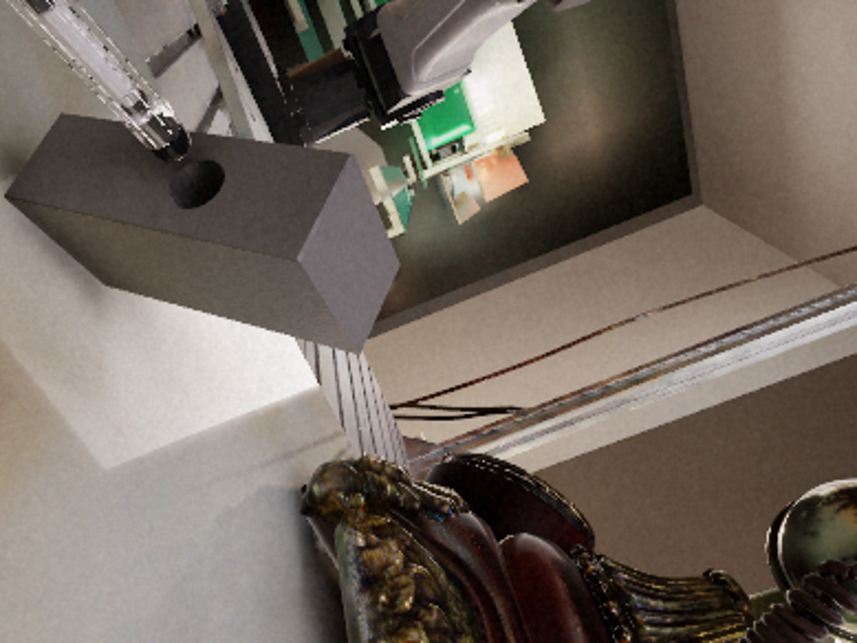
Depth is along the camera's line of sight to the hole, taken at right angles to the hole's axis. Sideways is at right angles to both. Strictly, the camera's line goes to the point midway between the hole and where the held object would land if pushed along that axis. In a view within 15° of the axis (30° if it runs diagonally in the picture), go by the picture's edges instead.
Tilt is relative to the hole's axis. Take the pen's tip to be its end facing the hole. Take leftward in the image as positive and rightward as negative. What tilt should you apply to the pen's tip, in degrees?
5°
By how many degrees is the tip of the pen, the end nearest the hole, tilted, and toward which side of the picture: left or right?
5° to the right
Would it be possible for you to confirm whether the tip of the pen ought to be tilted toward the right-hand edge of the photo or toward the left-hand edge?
It ought to be tilted toward the left-hand edge.
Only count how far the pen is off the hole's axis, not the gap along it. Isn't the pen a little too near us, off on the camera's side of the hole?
No
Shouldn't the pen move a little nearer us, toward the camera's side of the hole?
Yes
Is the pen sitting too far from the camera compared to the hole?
Yes
